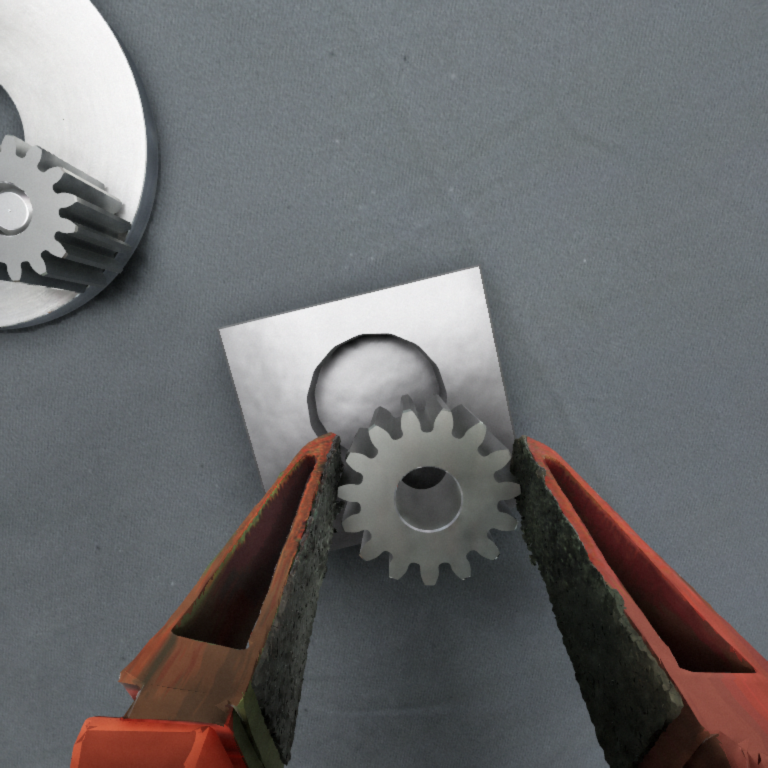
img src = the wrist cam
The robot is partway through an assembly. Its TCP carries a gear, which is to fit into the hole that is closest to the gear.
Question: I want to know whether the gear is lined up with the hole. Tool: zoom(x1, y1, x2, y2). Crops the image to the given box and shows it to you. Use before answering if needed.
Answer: zoom(210, 300, 560, 650)
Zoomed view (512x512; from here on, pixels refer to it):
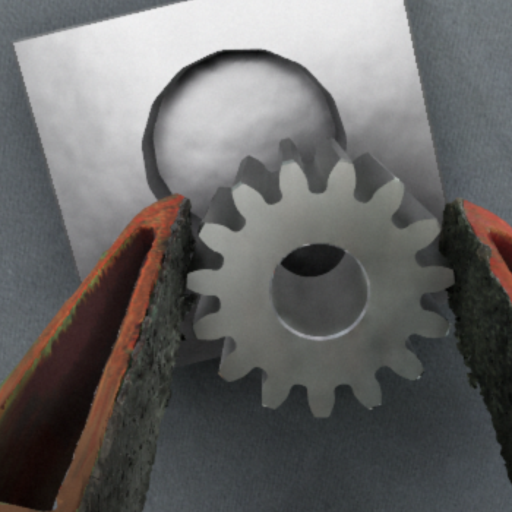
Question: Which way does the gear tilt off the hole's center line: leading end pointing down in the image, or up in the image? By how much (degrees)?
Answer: 0°
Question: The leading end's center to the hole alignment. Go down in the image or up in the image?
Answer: Up
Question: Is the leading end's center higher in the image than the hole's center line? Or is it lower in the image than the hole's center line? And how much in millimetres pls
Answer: 15.7 mm lower
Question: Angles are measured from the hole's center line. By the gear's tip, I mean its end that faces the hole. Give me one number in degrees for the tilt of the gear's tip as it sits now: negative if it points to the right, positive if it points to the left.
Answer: -3°
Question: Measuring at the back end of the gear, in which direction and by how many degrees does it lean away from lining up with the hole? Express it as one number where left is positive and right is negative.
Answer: +3°
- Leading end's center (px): (309, 239)
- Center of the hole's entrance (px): (244, 151)
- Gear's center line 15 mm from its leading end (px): (314, 267)
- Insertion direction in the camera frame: [-0.02, -0.11, 0.99]
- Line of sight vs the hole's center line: 9°
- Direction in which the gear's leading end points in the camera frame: [0.04, -0.11, 0.99]
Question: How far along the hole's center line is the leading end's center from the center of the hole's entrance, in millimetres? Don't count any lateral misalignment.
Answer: Hard to tell when looking along the axis: probably 11 to 24 mm. A look from the side would help.
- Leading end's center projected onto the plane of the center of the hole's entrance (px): (301, 218)
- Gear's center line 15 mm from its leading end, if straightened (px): (319, 267)
